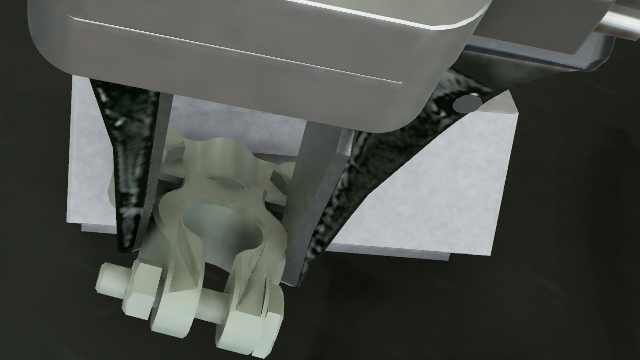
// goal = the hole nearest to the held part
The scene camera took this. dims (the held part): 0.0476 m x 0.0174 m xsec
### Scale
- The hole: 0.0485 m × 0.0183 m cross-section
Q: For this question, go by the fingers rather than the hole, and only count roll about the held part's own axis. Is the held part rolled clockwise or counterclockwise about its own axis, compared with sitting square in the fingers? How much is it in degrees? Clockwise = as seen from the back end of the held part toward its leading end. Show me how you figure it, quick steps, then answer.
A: Across its leading end, its midline runs from [134, 145] to [304, 193]
Square in the fingers, that would run from [133, 153] to [307, 185]
So it's rolled about 6° clockwise
Final answer: 6° clockwise
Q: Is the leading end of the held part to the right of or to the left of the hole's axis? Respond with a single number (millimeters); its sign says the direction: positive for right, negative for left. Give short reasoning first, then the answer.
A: Leading end at [220, 169], hole at [252, 148]
Gap along the axis ≈ 15.5 mm
Pushed straight in, it lands at [221, 140]
Its miss has a component of 30.7 px left
Scale that way ≈ 4.29 px/mm
Offset = 30.7 / 4.29 = 7.2 mm
Final answer: -7.2
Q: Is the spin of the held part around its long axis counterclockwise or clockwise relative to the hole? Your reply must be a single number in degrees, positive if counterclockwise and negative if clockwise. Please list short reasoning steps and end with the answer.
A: Across its leading end, its midline runs from [134, 145] to [304, 193]
Matched to the hole, that would run from [132, 161] to [308, 177]
So it's rolled about 12° clockwise
Final answer: -12
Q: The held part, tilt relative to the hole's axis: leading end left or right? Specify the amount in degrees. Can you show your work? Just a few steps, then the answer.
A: Leading end at [220, 169]
50 mm back along its center line: [212, 287]
If it were straight, that would be at [216, 286]
The difference has a component of 4.4 px left
At about 5.26 px/mm, that's 4.4 / 5.26 = 0.8 mm
Its back end leans asin(0.8 / 50) = 1° that way, so its leading end points right
Final answer: 1° right
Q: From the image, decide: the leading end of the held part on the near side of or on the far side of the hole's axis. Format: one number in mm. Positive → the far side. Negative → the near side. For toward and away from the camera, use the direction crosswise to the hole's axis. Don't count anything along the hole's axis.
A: -2.0
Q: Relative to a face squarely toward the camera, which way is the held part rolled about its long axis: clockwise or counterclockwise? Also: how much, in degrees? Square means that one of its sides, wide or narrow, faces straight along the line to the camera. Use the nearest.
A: 13° clockwise
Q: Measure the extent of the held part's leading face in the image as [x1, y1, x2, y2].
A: [133, 126, 310, 221]
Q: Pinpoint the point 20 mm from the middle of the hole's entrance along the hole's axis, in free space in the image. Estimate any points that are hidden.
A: [252, 187]
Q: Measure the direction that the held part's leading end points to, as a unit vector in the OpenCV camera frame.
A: [-0.03, -0.46, 0.89]
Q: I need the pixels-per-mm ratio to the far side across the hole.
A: 3.9
